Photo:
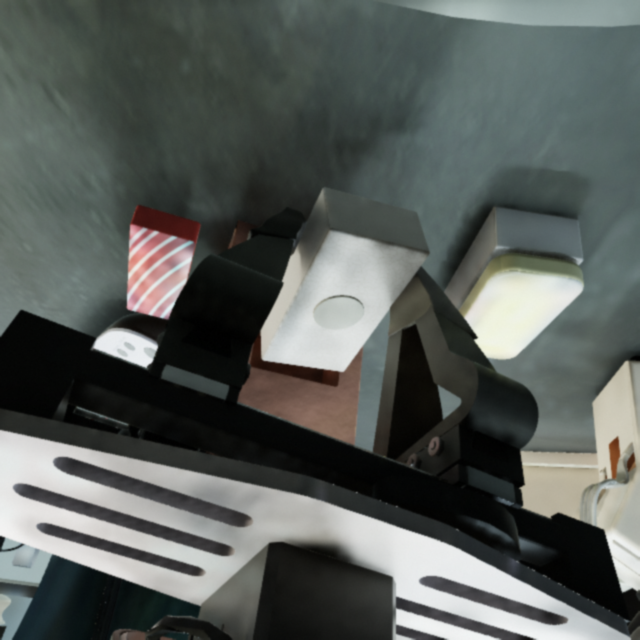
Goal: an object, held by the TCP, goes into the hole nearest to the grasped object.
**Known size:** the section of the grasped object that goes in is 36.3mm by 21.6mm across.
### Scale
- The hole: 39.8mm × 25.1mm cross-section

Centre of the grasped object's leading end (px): (301, 346)
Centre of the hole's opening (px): (298, 350)
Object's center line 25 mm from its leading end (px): (323, 309)
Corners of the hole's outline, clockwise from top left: (259, 313), (343, 336), (337, 387), (249, 366)
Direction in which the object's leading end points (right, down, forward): [-0.37, 0.61, 0.70]
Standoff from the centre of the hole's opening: 9.1 mm
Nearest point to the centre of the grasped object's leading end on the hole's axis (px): (304, 342)
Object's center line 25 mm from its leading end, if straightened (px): (321, 322)
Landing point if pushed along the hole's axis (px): (295, 353)
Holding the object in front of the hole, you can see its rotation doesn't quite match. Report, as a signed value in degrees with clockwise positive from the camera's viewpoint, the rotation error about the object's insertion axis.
-7 degrees
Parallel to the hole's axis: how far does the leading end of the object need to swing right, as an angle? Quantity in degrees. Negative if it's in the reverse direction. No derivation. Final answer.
+3
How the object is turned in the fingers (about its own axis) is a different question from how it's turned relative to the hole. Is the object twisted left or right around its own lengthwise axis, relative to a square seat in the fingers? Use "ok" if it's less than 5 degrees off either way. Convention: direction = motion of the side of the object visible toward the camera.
Right
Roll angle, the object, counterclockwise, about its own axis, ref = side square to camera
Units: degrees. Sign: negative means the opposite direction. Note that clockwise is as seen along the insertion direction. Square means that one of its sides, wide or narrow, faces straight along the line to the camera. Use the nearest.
+28
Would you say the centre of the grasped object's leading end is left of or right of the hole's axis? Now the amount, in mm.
1.4 mm left
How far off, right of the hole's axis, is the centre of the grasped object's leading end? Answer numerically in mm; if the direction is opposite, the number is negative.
-1.4
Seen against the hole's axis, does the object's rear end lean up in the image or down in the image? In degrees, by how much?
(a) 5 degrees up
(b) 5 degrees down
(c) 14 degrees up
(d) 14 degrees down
c
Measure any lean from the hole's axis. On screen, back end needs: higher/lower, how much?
Lower, 14°
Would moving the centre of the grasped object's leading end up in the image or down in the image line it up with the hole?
Up
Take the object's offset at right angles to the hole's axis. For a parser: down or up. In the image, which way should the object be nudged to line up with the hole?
up
